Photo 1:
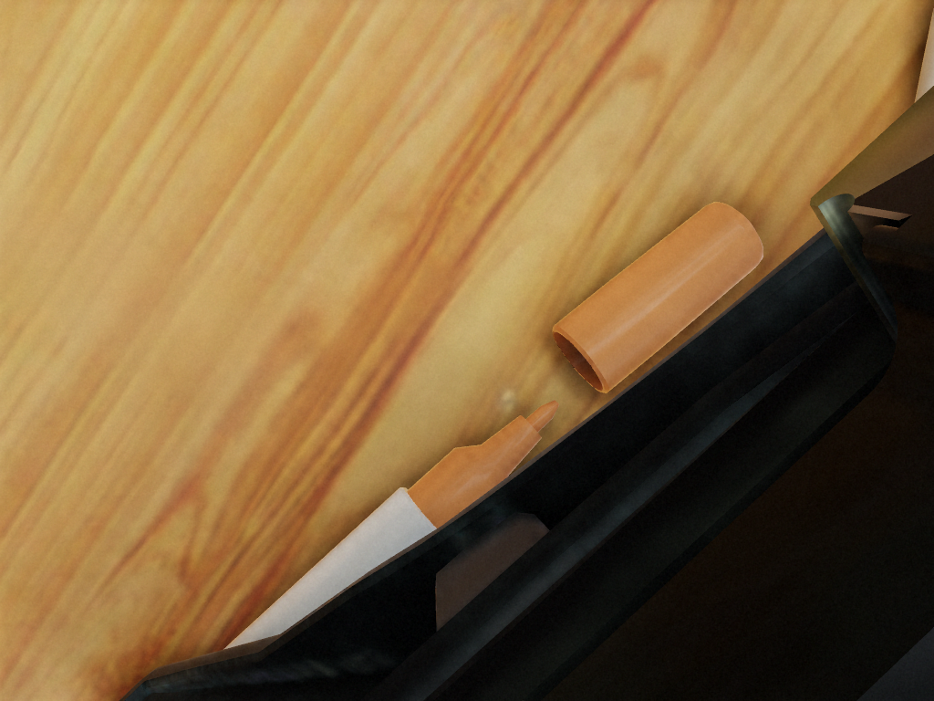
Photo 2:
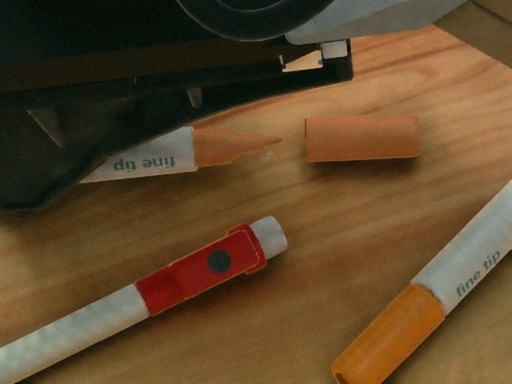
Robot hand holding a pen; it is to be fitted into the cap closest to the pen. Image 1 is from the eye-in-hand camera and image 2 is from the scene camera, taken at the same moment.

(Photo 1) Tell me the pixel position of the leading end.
(556, 402)

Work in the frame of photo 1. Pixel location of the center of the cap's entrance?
(578, 361)

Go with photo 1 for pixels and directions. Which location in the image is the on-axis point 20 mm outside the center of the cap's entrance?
(470, 448)

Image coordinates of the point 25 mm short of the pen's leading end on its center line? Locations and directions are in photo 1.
(426, 523)

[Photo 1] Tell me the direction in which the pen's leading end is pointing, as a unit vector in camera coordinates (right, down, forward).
[0.74, -0.67, 0.07]

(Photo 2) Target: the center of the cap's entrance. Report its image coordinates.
(306, 139)

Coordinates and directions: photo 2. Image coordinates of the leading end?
(281, 139)

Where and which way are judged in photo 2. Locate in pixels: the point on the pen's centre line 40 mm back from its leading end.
(137, 154)

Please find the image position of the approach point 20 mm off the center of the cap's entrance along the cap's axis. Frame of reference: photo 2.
(233, 142)

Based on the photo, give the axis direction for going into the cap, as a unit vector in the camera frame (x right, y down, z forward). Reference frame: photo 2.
[1.00, -0.03, -0.08]

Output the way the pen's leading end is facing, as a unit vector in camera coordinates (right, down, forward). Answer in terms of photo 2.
[0.99, -0.10, -0.06]

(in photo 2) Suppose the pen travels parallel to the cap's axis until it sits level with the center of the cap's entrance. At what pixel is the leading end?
(305, 138)

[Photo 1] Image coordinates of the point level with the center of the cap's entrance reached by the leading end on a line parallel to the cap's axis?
(591, 374)

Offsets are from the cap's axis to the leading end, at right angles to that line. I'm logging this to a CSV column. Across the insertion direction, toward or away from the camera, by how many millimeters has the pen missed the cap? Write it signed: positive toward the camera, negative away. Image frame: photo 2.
3.2

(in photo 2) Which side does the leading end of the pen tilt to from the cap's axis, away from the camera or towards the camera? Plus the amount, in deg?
Away, 2 degrees

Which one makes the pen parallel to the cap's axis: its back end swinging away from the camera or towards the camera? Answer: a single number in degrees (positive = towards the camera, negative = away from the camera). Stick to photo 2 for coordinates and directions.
-2

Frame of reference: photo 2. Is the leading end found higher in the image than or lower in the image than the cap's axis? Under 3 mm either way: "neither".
neither
